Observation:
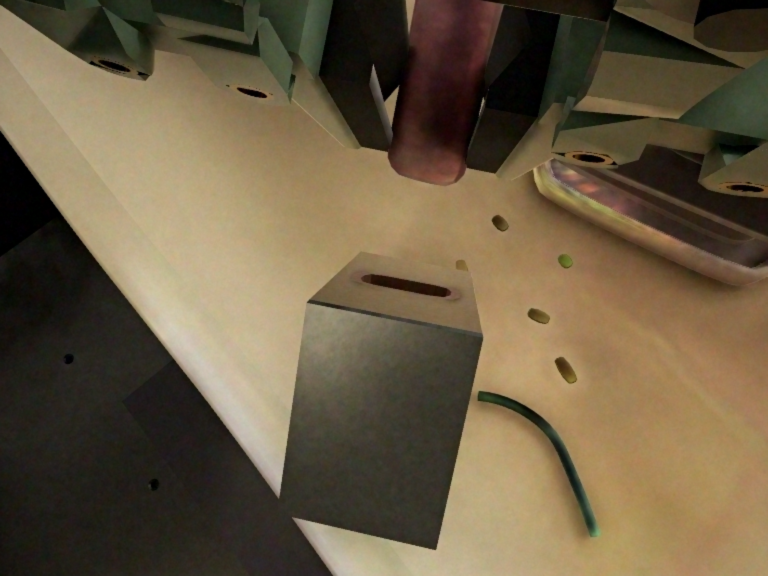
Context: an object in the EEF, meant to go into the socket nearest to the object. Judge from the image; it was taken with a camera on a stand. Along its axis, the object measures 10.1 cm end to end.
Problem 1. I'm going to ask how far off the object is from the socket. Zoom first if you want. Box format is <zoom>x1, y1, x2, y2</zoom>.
<zoom>170, 0, 590, 420</zoom>
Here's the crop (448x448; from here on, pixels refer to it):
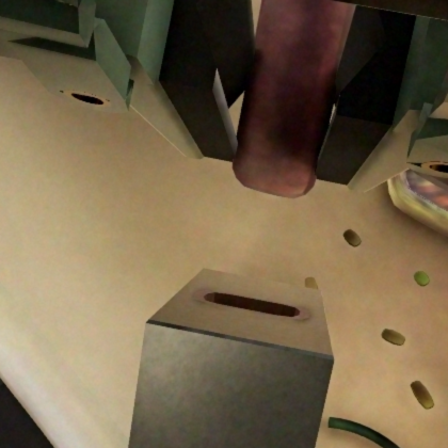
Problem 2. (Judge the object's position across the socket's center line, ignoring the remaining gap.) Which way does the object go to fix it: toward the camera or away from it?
Toward the camera, 2.6 mm.
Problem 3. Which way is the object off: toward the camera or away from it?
Away from the camera, 2.6 mm.
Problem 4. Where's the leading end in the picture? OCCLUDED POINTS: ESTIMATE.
(271,194)
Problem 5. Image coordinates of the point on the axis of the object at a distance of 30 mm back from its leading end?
(300,47)
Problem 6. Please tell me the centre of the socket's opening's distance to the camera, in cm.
12.8 cm
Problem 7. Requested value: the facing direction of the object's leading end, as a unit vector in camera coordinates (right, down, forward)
[-0.18, 0.95, 0.24]
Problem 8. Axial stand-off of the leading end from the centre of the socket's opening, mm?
24.0 mm
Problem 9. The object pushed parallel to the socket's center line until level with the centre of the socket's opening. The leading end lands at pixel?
(252,301)
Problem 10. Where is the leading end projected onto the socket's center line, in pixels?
(272,195)
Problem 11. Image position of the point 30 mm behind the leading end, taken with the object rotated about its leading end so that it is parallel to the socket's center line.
(298,47)
